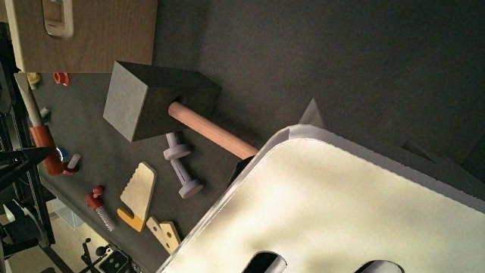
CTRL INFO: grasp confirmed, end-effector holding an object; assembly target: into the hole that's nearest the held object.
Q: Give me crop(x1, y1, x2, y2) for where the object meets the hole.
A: crop(130, 70, 230, 170)
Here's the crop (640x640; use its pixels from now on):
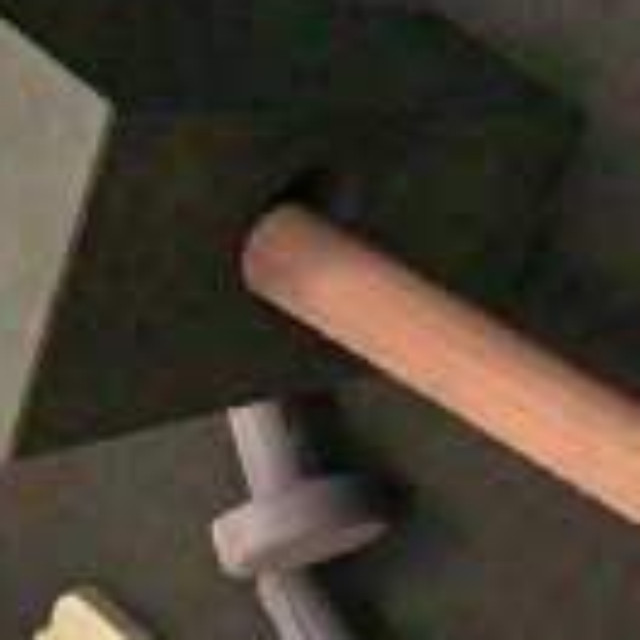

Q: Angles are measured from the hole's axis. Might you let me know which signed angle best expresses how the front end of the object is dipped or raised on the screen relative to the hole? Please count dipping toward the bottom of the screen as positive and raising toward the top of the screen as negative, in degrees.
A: +7°

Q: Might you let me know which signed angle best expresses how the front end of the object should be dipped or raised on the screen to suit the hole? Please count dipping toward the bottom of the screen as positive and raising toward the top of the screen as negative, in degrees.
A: -7°
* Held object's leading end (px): (272, 242)
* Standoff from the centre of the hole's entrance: 3.0 mm

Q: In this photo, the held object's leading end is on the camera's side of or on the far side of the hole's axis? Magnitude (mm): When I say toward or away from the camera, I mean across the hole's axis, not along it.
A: Camera's side, 6.7 mm

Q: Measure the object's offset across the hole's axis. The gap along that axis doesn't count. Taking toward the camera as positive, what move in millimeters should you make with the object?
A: -6.7 mm
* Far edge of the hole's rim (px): (333, 239)
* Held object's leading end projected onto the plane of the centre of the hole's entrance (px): (257, 230)
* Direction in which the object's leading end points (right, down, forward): [-0.85, -0.49, 0.18]

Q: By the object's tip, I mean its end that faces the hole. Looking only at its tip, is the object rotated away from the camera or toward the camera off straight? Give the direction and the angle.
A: Toward the camera, 4°
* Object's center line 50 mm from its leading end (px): (580, 425)
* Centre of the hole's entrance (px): (306, 217)
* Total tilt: 8°
